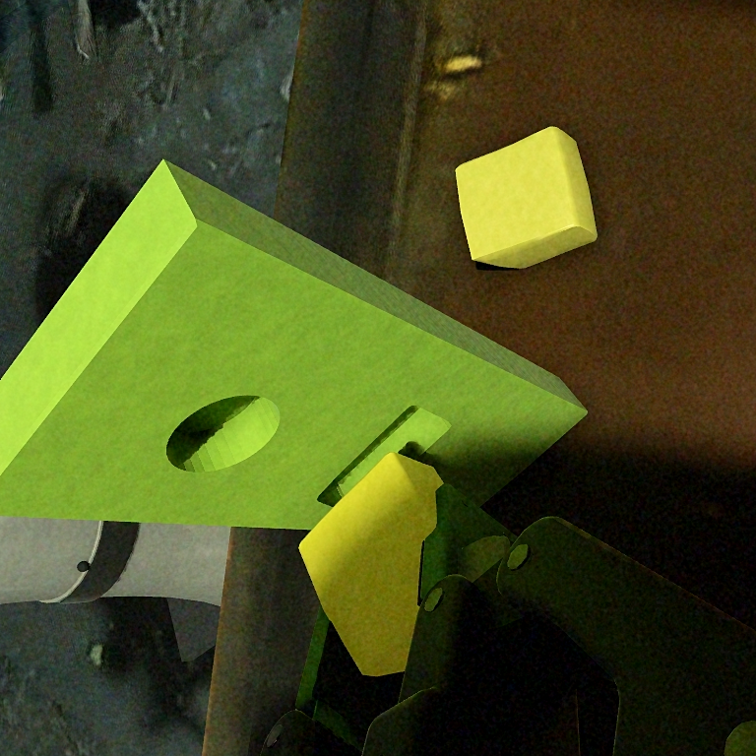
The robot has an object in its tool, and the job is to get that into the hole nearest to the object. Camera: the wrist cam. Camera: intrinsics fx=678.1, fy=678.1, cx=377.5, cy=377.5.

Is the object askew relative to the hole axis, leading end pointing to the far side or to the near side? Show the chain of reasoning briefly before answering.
Leading end at (361, 507)
20 mm back along its center line: (401, 578)
If it were straight, that would be at (401, 580)
The difference has a component of 1.6 px to the near side
At about 1.33 px/mm, that's 1.6 / 1.33 = 1.2 mm
Its rear end leans asin(1.2 / 20) = 3° that way, so its leading end points to the far side
Final answer: far side
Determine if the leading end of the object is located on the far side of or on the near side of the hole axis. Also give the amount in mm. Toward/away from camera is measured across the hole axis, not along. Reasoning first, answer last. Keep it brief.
Leading end at (361, 507), hole at (381, 463)
Gap along the axis ≈ 8.5 mm
Pushed straight in, it lands at (346, 479)
Its miss has a component of 4.4 px to the near side
Scale that way ≈ 1.75 px/mm
Offset = 4.4 / 1.75 = 2.5 mm
Final answer: near side, 2.5 mm
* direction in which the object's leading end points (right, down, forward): [-0.45, -0.68, 0.58]
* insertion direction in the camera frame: [-0.46, -0.72, 0.53]
